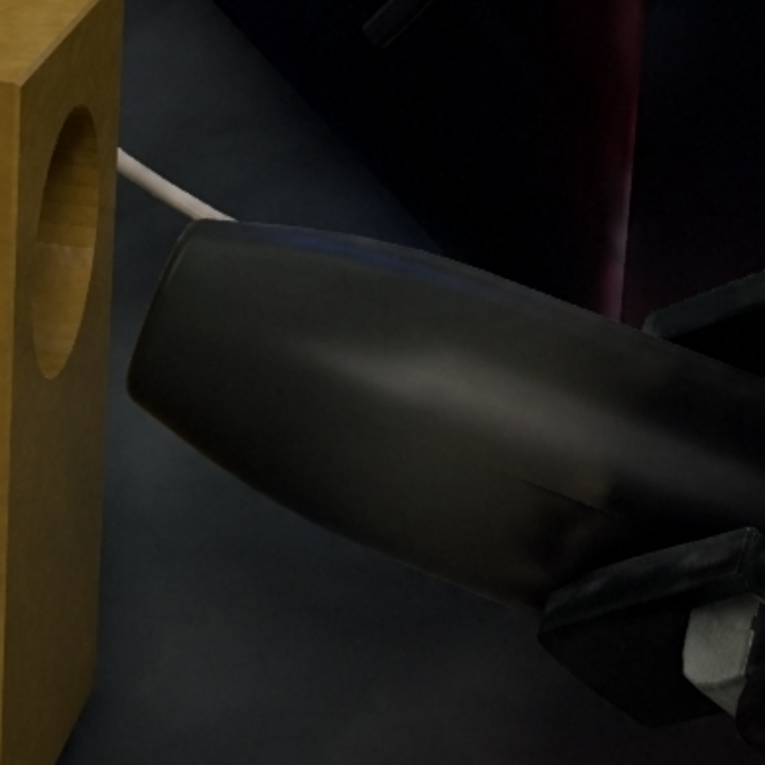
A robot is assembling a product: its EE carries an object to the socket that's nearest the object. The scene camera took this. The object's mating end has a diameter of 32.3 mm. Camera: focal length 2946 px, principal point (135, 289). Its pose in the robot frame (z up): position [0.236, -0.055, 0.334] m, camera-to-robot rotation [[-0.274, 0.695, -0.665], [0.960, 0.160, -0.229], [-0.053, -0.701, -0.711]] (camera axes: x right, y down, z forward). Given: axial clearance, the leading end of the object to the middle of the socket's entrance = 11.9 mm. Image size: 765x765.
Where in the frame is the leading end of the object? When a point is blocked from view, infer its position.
(155, 305)

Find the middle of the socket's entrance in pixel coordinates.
(66, 241)

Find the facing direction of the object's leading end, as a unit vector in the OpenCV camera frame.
[-0.93, -0.36, 0.09]

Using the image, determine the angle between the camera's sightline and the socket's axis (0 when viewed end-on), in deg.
78°

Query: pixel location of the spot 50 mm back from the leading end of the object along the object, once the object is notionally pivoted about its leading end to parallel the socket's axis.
(542, 352)

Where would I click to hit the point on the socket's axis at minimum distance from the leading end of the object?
(156, 252)

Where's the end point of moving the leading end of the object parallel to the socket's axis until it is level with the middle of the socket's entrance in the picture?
(67, 294)

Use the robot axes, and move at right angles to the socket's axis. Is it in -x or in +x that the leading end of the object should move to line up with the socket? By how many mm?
-x, 2.2 mm

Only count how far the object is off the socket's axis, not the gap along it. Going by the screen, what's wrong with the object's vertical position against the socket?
It's low

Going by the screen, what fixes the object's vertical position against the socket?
Bring it higher

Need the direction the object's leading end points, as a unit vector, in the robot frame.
[-0.05, -0.97, 0.24]

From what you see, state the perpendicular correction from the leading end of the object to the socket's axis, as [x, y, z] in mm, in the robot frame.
[-2.2, -0.1, 7.5]

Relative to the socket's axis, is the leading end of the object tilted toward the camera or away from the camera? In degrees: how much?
Toward, 6°

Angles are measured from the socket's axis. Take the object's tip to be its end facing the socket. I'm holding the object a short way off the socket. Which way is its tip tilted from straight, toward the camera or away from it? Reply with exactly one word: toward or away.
toward

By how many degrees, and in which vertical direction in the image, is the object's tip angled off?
14° up

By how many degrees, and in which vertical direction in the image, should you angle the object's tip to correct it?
14° down

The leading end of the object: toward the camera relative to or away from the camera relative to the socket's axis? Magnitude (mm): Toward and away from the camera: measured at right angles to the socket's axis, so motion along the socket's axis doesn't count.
Away, 3.9 mm

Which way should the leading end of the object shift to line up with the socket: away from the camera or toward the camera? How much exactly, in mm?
Toward, 3.9 mm

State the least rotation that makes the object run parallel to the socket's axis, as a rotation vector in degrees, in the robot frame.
[14, 1, 6]

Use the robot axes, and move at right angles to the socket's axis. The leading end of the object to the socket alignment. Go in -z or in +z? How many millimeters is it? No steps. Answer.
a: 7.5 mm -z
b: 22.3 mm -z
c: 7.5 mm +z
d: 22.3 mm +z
c
